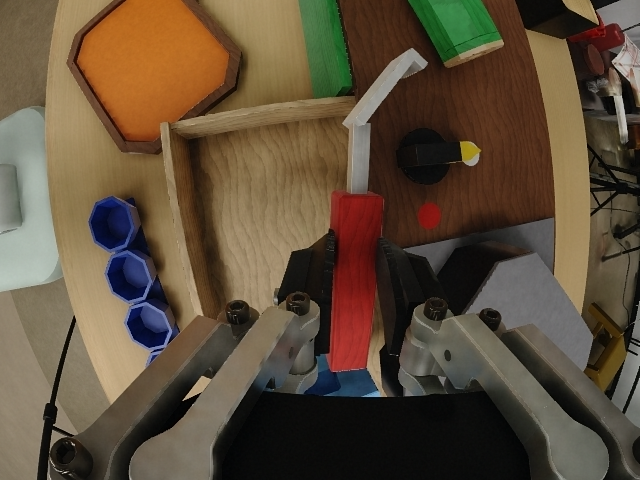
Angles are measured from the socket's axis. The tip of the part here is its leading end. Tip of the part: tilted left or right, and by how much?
Left by 18°

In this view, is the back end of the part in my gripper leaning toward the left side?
No

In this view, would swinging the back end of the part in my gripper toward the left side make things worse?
No

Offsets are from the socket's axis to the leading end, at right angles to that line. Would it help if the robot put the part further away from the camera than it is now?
Yes

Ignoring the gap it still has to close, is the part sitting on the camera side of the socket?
Yes

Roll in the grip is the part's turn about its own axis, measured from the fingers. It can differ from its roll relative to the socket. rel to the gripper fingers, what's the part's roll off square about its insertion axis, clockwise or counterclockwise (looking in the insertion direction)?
counterclockwise

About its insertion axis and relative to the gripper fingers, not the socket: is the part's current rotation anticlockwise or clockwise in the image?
anticlockwise

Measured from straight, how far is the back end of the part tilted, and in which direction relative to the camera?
8°, toward the camera

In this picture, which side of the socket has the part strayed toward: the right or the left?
It has strayed toward the right.
